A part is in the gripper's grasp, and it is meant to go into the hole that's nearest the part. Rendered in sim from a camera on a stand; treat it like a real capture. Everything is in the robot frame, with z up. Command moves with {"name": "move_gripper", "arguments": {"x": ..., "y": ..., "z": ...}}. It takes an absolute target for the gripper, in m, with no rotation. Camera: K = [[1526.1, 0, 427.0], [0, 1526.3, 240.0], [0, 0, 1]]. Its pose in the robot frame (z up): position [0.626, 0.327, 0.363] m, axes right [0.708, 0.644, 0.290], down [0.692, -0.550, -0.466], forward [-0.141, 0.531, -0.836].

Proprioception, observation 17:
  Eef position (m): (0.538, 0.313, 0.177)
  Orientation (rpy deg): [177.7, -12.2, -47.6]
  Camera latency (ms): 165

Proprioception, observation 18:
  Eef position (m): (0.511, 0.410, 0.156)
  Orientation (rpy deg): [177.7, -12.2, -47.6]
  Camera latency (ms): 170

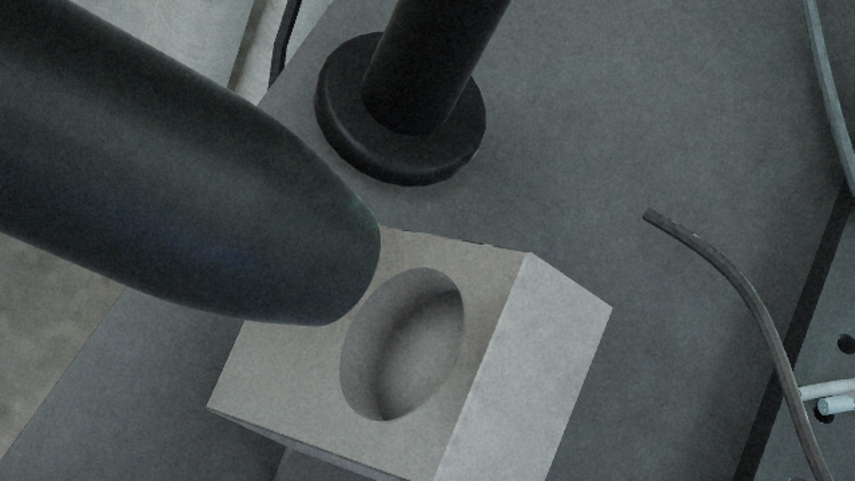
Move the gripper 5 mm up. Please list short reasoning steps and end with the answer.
Now at (0.511, 0.410, 0.156)
Move by (0.000, 0.000, 0.005)
x: 0.511 + 0.000 = 0.511
y: 0.410 + 0.000 = 0.410
z: 0.156 + 0.005 = 0.161
So: {"name": "move_gripper", "arguments": {"x": 0.511, "y": 0.410, "z": 0.161}}

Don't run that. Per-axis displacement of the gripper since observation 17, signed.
(-0.027, 0.097, -0.021)
